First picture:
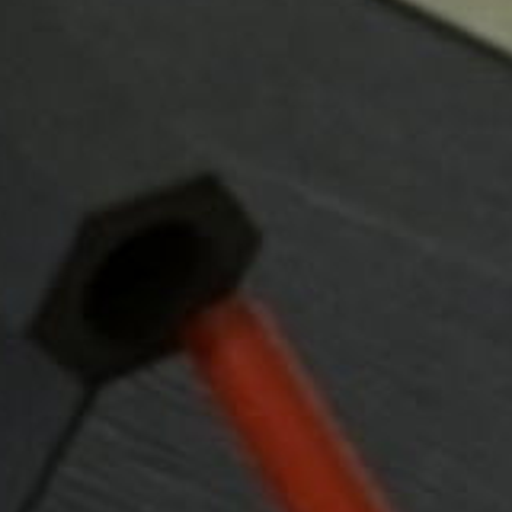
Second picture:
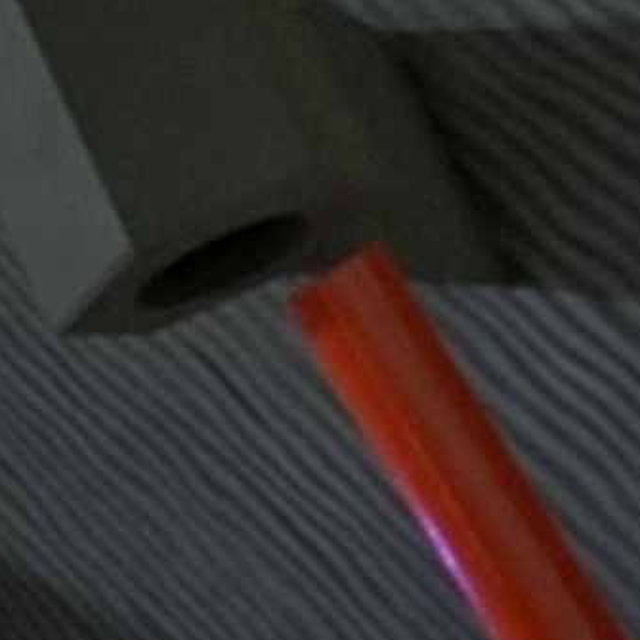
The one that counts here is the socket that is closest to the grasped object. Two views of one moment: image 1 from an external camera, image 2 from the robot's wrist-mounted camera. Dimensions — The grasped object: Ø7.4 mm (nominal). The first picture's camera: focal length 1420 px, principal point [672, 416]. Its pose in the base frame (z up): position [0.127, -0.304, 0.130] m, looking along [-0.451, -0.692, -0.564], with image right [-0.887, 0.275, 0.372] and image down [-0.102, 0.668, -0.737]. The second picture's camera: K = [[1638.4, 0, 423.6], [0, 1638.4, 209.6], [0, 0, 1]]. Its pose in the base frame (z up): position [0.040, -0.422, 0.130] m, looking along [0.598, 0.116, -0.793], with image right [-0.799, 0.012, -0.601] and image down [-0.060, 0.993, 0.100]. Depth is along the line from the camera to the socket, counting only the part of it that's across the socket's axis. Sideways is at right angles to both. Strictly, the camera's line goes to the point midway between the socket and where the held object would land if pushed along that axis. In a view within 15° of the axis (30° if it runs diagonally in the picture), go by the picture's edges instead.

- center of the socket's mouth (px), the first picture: [151, 284]
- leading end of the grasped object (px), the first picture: [220, 325]
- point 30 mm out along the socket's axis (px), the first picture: [382, 511]
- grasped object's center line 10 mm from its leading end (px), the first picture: [276, 416]
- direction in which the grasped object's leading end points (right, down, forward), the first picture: [-0.56, -0.80, 0.24]
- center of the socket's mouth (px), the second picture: [226, 261]
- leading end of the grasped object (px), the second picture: [330, 271]
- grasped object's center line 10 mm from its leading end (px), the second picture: [413, 404]
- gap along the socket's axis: 3.8 mm
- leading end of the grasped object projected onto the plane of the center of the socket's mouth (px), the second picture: [304, 219]
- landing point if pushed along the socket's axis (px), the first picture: [194, 299]
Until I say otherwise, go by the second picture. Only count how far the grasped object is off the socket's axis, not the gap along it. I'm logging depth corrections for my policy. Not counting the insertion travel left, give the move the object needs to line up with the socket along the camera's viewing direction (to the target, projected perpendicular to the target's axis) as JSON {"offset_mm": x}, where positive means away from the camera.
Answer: {"offset_mm": 0.9}
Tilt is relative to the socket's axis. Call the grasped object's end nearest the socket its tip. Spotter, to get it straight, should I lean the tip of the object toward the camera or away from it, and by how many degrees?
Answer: Away from the camera, 14°
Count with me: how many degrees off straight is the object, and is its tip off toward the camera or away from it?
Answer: 14 degrees, toward the camera.
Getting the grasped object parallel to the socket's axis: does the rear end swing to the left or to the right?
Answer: left
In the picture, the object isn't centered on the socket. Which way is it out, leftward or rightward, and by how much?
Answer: Rightward, 5.7 mm
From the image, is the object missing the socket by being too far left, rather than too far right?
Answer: No
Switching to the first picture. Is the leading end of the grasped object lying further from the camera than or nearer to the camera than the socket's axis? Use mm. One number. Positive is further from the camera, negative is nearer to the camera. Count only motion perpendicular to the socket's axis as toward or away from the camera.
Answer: +5.5
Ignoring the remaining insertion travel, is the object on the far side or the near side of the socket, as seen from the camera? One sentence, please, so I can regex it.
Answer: It is on the far side.
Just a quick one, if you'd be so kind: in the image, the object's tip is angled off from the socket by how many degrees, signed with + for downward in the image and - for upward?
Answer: -13°
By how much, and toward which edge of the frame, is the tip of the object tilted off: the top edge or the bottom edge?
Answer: 13° toward the top edge
